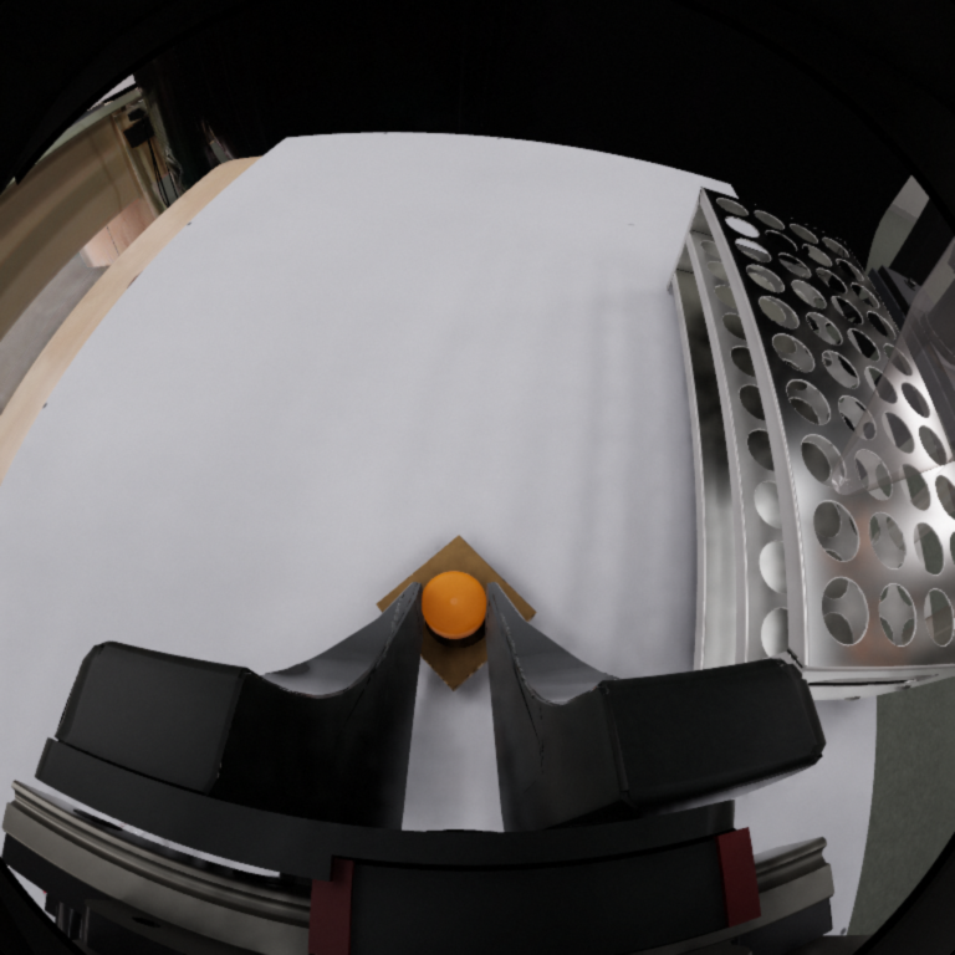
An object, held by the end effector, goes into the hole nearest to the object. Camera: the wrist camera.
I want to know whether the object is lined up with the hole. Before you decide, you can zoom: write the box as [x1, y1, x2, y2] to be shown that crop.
[370, 520, 500, 650]
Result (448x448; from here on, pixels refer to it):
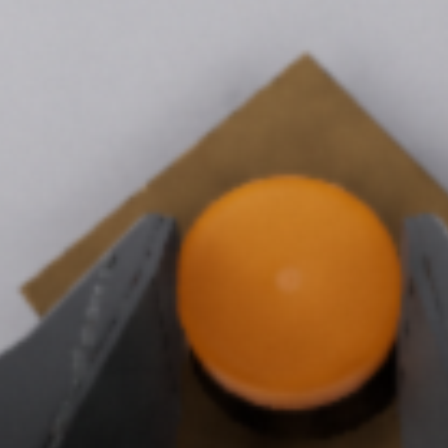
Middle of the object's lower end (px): (291, 304)
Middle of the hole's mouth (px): (301, 327)
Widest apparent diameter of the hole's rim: 235 px
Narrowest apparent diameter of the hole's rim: 223 px
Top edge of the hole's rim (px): (303, 216)
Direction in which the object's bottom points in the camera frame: [-0.01, 0.47, 0.88]
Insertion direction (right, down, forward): [-0.03, 0.49, 0.87]
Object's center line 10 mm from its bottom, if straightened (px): (289, 280)
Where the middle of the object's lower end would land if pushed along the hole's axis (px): (291, 308)
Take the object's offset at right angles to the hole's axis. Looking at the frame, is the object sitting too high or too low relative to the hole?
Too high
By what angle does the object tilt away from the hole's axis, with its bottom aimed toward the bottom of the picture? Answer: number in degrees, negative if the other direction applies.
-1
